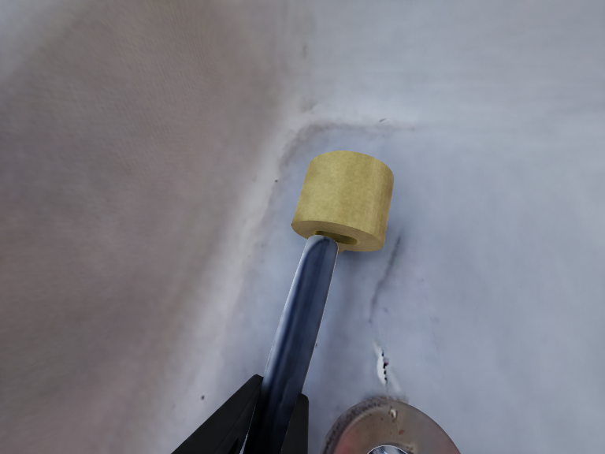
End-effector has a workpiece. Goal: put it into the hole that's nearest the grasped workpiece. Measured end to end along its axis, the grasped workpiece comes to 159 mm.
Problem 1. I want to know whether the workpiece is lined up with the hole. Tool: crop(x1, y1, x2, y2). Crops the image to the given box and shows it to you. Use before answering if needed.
crop(160, 160, 390, 390)
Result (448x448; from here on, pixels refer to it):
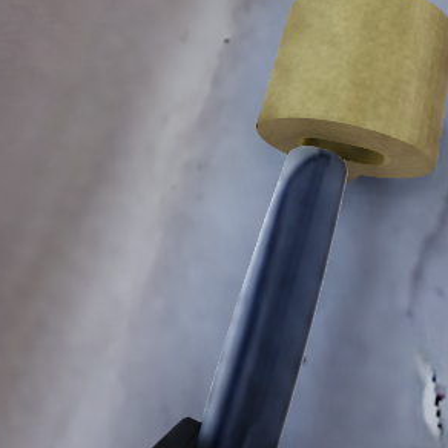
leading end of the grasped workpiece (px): (321,149)
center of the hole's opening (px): (341,151)
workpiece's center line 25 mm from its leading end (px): (285,275)
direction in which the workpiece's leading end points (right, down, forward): [0.30, -0.93, 0.23]
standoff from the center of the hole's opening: 1.5 mm
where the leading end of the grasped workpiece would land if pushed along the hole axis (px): (323,142)
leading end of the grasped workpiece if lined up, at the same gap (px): (340,158)

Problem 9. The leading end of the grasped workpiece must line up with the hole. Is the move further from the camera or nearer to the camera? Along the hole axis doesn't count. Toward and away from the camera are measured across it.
further

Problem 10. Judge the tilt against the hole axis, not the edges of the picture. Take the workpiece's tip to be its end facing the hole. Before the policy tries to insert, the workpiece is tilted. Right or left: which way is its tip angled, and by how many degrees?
Right, 3 degrees

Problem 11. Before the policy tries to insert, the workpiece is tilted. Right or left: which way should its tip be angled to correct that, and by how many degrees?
Left, 3 degrees

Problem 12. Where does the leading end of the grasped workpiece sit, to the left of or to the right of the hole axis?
left

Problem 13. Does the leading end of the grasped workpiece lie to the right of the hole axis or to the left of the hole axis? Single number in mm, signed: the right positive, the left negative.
-4.0

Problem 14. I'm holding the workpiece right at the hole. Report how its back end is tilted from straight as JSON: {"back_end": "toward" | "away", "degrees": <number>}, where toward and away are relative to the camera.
{"back_end": "away", "degrees": 2}

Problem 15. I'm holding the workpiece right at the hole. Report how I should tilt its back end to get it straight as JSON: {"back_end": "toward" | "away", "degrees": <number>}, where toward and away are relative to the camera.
{"back_end": "toward", "degrees": 2}
